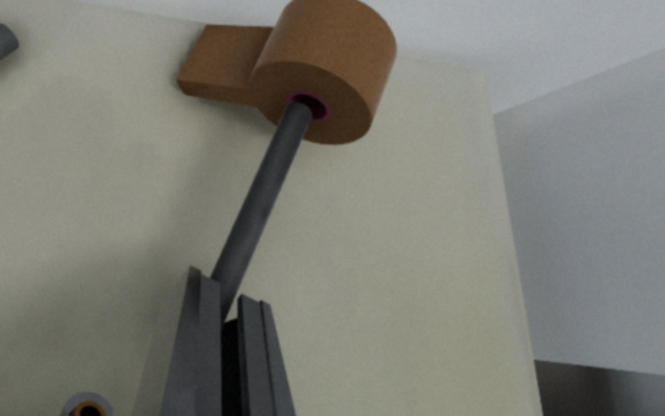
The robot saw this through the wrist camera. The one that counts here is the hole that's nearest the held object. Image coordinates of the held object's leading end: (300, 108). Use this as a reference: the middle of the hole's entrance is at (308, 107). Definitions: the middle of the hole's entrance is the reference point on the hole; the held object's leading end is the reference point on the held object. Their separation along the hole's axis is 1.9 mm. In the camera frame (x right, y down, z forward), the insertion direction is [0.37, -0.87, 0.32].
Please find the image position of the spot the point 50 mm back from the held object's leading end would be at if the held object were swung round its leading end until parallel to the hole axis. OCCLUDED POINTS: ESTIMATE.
(252, 218)

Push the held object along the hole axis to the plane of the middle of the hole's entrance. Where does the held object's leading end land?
(301, 104)

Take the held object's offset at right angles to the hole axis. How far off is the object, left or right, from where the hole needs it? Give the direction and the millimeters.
2.7 mm left

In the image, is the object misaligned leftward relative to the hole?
Yes
